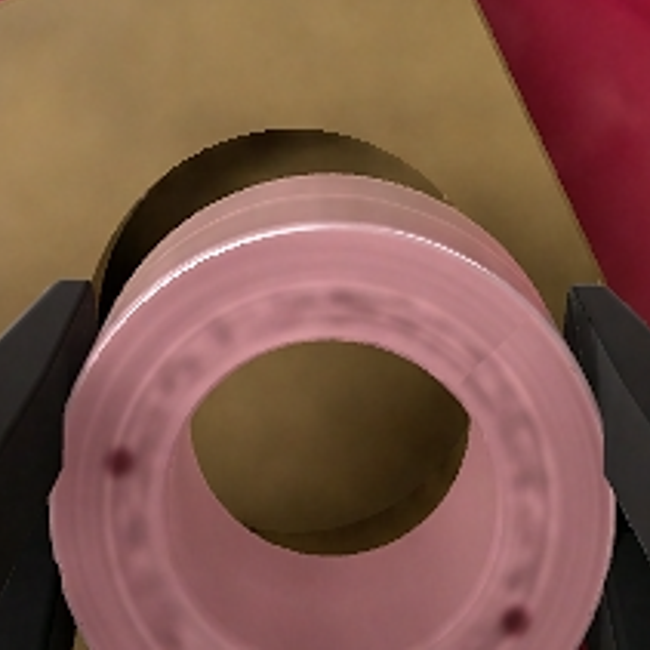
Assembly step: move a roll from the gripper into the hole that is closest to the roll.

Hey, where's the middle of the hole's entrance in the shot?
[293, 344]

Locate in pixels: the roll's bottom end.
[329, 413]

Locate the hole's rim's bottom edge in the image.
[293, 569]

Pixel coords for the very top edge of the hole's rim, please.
[293, 128]

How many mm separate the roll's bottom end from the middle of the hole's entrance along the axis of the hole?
Can't tell exactly from nearly end-on: roughly 6 to 20 mm. A side view would settle it.

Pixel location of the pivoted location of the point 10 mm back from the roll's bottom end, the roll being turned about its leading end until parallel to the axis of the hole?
[332, 449]

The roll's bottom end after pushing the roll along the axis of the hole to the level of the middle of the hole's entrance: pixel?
[325, 366]

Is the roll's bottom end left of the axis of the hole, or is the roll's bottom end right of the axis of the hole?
Right

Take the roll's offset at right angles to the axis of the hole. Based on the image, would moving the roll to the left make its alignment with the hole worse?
No

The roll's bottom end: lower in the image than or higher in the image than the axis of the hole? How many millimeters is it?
2 mm lower

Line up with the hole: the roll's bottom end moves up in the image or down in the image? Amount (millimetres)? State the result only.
2 mm up

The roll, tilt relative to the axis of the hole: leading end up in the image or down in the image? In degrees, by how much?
7.7° up
